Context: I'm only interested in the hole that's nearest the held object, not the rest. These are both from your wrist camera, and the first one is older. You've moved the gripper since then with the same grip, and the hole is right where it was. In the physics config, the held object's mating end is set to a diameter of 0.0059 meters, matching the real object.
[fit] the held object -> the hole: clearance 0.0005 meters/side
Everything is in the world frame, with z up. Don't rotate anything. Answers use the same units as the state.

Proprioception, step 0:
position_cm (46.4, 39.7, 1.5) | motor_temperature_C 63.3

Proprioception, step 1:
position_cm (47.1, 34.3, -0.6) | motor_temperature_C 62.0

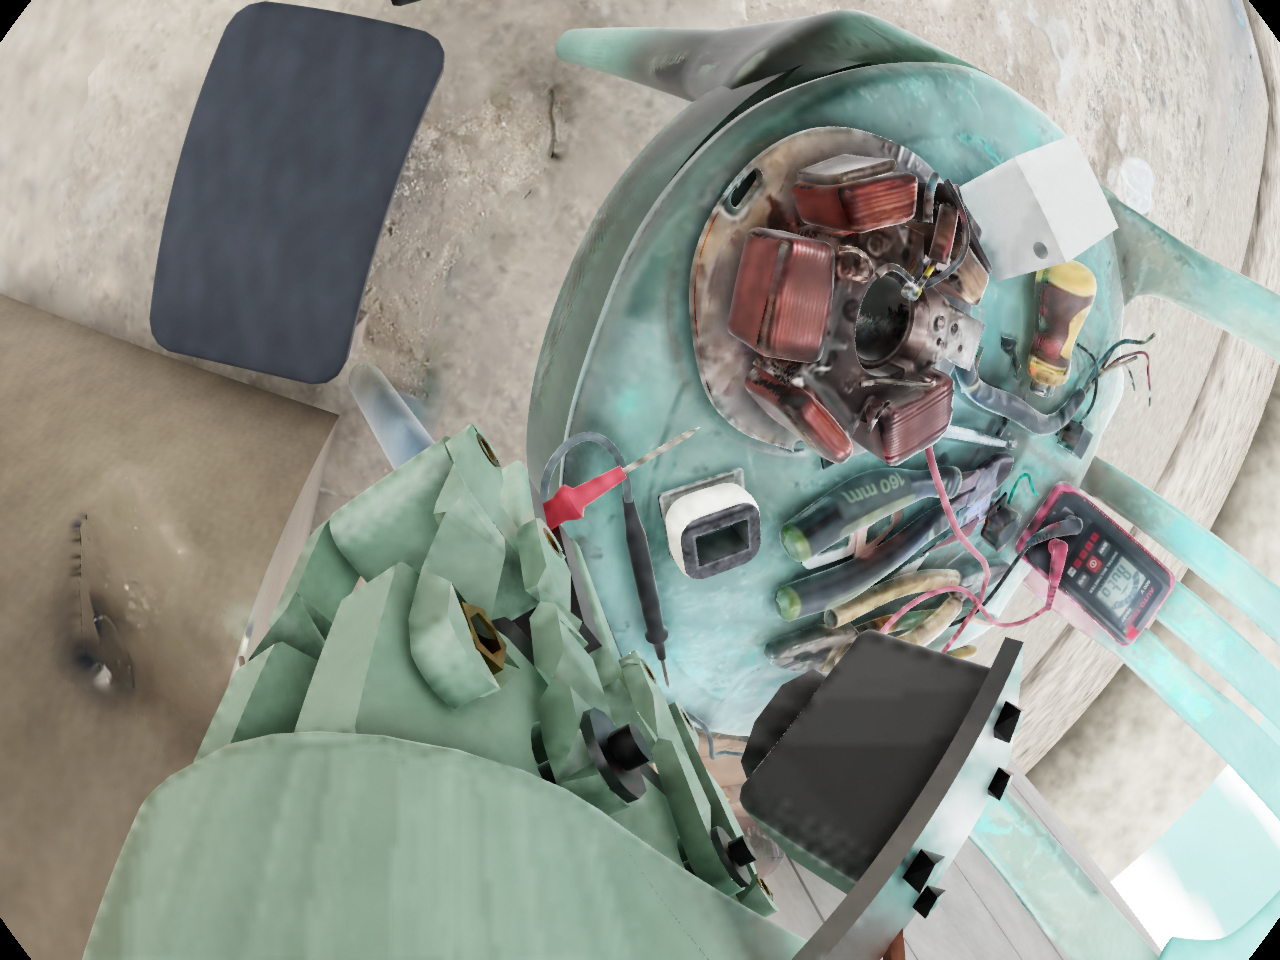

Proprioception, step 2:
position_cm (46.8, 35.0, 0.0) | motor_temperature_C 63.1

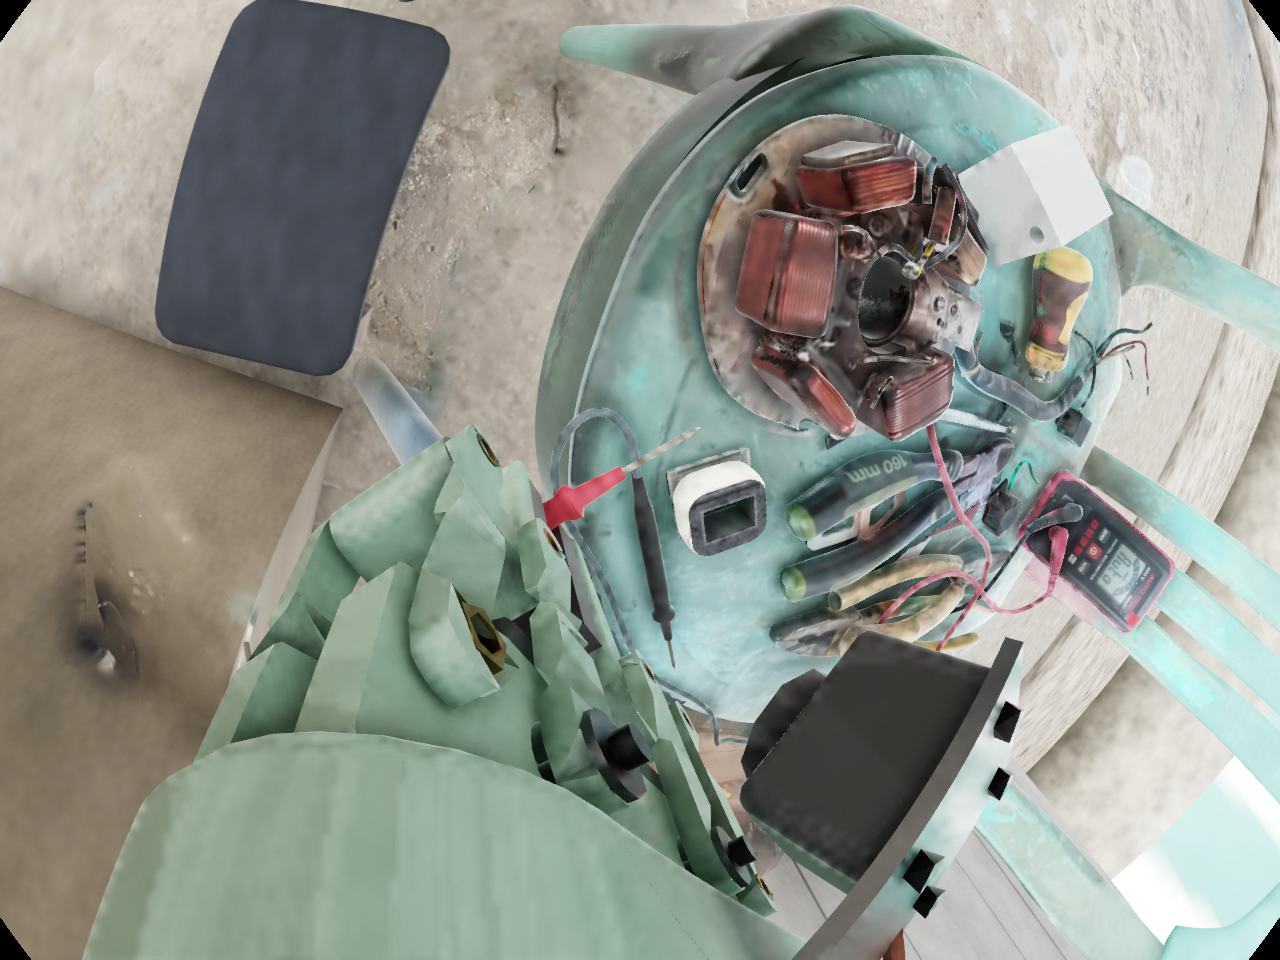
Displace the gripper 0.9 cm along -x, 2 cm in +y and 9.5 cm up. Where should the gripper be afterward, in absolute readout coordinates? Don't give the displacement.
(45.9, 37.0, 9.5)

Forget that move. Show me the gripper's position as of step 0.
(46.4, 39.7, 1.5)

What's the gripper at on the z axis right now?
0.0
